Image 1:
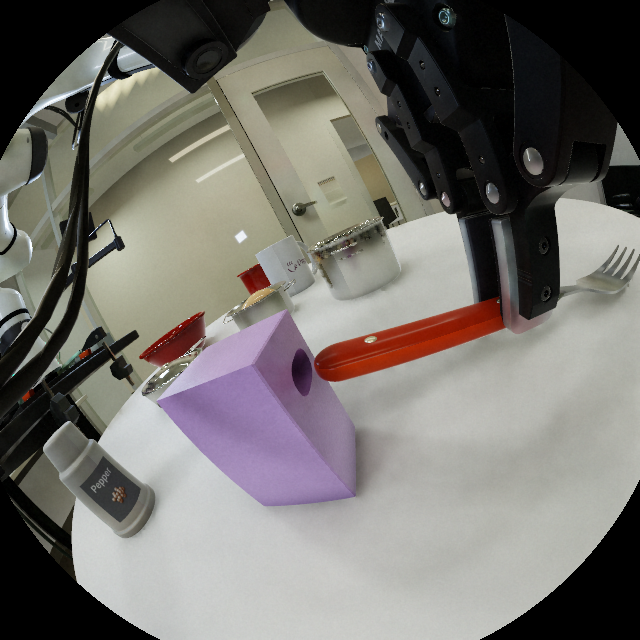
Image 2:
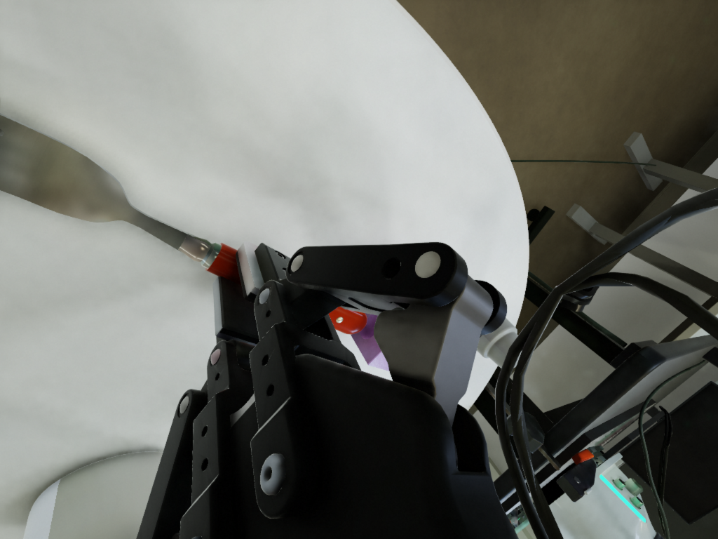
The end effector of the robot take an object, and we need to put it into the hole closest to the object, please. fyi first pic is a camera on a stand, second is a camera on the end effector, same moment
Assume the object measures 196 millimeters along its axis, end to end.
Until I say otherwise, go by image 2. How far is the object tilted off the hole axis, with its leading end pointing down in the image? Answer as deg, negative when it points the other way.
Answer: 1

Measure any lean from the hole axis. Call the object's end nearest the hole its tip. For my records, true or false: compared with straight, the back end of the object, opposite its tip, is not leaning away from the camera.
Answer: False

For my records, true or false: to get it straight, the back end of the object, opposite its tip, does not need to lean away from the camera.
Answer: True

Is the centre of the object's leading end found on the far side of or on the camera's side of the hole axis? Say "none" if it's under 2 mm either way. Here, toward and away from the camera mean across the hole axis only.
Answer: Far side

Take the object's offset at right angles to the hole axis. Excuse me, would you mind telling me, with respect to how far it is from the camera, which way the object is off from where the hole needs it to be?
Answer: Too far from the camera

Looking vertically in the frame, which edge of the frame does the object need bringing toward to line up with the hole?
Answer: The top edge
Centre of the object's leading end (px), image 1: [314, 367]
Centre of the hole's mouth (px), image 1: [302, 370]
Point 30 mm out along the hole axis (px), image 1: [393, 335]
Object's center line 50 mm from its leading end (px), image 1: [456, 328]
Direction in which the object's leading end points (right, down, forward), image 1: [-0.96, 0.25, 0.12]
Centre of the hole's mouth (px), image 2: [372, 324]
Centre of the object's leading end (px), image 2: [363, 325]
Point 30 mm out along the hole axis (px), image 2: [339, 310]
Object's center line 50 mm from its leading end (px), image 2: [292, 293]
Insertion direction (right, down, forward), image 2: [0.60, 0.37, 0.71]
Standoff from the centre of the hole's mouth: 2.4 mm
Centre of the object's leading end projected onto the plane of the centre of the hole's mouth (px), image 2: [365, 326]
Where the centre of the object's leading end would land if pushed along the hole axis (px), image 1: [308, 369]

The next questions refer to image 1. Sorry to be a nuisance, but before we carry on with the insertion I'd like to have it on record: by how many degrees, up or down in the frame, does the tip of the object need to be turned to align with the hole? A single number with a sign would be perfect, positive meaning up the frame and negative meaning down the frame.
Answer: -7°

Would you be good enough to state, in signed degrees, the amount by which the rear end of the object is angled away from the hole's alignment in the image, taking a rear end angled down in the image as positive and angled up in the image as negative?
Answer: +7°
